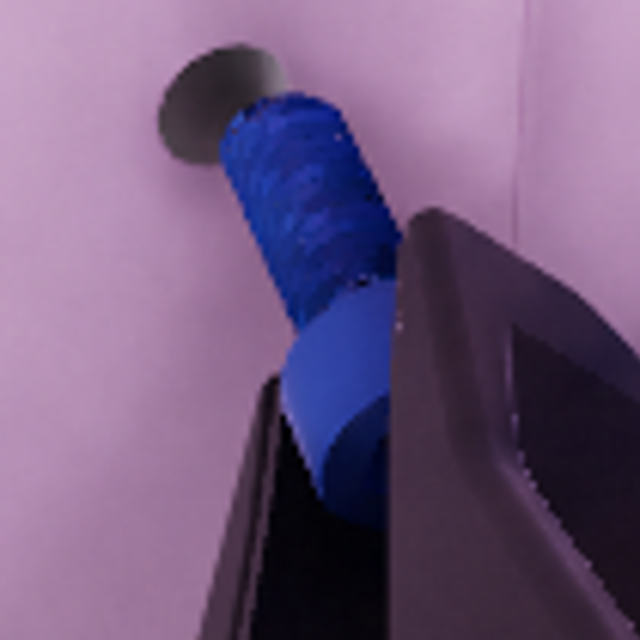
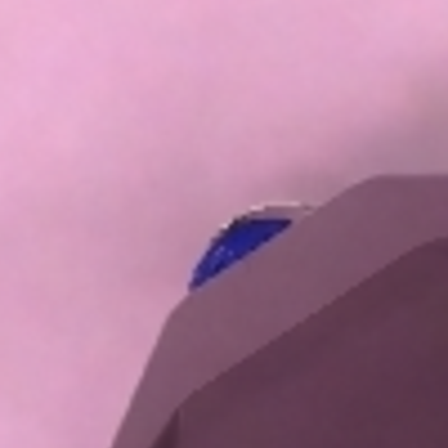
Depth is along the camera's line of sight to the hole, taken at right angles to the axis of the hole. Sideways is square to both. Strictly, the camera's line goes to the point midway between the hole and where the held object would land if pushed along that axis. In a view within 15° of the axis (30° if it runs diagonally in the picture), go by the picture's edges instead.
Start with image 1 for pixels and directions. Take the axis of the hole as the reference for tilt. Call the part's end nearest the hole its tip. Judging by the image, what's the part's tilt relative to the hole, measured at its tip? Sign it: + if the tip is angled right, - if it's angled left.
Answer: 9°

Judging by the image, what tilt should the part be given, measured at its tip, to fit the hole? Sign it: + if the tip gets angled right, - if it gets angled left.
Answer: -9°

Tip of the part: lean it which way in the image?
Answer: Left

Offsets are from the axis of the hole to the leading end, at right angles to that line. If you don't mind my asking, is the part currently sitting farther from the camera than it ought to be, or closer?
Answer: closer

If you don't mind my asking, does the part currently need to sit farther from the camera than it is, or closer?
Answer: farther

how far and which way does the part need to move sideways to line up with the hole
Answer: 2 mm left
